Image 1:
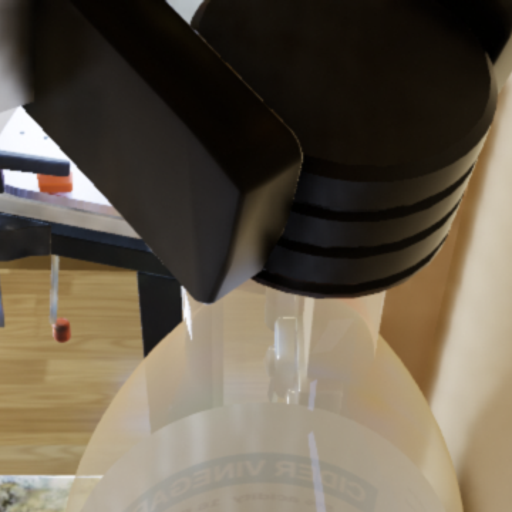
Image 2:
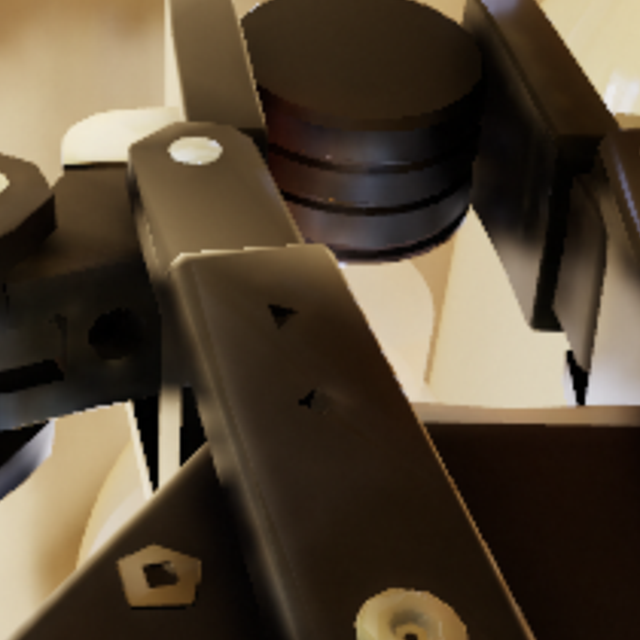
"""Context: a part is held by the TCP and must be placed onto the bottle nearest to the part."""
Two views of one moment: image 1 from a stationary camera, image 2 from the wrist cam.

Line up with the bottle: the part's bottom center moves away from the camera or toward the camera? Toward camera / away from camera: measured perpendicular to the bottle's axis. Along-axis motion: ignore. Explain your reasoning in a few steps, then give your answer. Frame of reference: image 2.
Image 2: bottom at [341, 183], bottle at [329, 301]
Image 1: bottom at [318, 187], bottle at [286, 255]
Let g be the gap along the axis, d the offset away from image 2's camera, and s the offset to the right in image 2
s ≈ -0.1 mm
In image 2 it looks 13.7 mm out along the axis: 0.66 g + 0.75 d = 13.7
In image 1 it looks 7.6 mm out along the axis: 0.7 g - 0.59 d - 0.41 s = 7.6
Solving: g = 15.0 mm, d = 5.0 mm
Final answer: toward

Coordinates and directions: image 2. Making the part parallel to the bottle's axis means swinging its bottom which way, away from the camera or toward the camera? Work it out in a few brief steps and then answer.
If it were straight, the part would be seen about 45° from end-on
It's seen about 54° from end-on
Its rear end leans 54 - 45 = 9° away from the camera, so its bottom points toward the camera
Final answer: away

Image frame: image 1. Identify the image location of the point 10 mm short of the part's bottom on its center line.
[332, 121]

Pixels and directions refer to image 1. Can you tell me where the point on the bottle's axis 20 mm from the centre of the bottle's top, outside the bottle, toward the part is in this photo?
[294, 124]

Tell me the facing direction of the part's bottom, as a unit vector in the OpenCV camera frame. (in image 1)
[-0.22, 0.57, 0.79]

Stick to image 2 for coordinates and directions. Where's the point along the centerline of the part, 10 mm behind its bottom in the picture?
[348, 113]

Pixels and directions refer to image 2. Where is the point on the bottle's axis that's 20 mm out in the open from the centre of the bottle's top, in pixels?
[342, 184]

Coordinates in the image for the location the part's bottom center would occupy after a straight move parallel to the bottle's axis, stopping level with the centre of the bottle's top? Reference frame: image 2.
[331, 270]

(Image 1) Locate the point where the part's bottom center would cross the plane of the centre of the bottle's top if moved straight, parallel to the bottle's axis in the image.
[309, 282]
